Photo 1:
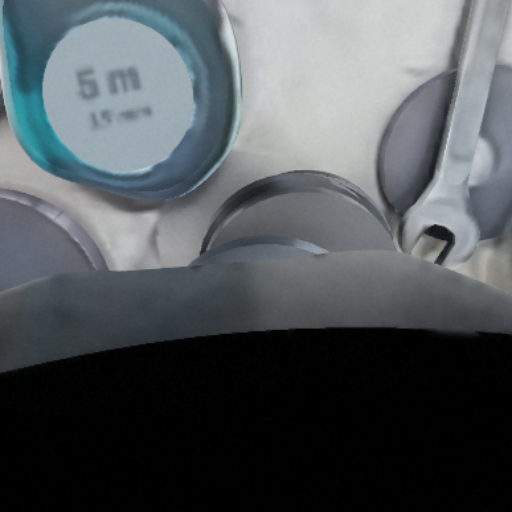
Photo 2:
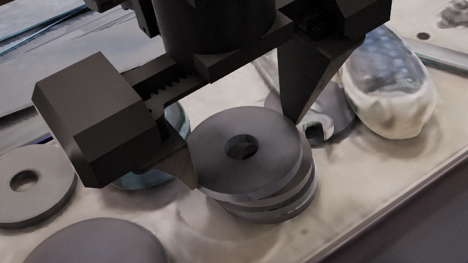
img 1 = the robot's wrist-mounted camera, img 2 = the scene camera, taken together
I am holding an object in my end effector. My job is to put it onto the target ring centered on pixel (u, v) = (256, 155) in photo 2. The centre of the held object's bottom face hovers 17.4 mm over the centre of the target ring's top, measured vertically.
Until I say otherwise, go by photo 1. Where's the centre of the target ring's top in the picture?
[300, 287]
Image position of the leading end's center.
[267, 338]
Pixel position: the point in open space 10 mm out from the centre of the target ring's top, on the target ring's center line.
[305, 302]
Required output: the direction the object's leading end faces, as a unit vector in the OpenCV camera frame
[0.08, -0.24, 0.97]
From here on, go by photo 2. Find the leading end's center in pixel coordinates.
[243, 154]
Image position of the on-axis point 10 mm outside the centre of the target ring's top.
[255, 145]
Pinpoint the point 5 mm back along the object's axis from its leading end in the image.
[242, 149]
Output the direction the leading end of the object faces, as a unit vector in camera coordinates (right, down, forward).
[0.15, 0.70, 0.70]
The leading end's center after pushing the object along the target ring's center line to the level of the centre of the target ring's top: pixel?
[245, 172]
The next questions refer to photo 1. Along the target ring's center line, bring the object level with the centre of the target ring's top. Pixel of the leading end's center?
[263, 308]
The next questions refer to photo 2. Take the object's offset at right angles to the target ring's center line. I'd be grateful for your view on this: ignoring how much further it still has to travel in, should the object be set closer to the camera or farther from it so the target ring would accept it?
farther
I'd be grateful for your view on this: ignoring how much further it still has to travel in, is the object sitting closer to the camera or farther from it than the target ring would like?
closer
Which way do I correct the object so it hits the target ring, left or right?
right
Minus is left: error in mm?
-8.5 mm
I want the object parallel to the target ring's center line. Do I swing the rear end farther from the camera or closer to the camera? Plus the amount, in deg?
0°
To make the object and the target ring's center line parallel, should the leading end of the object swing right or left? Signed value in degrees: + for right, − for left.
-4
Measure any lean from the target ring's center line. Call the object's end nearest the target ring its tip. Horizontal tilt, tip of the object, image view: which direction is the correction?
Left
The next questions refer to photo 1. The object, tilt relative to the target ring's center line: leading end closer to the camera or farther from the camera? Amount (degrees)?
3° farther
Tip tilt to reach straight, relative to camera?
3° toward the camera.
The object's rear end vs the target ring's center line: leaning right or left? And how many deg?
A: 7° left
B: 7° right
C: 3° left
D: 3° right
C
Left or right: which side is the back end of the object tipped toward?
Left
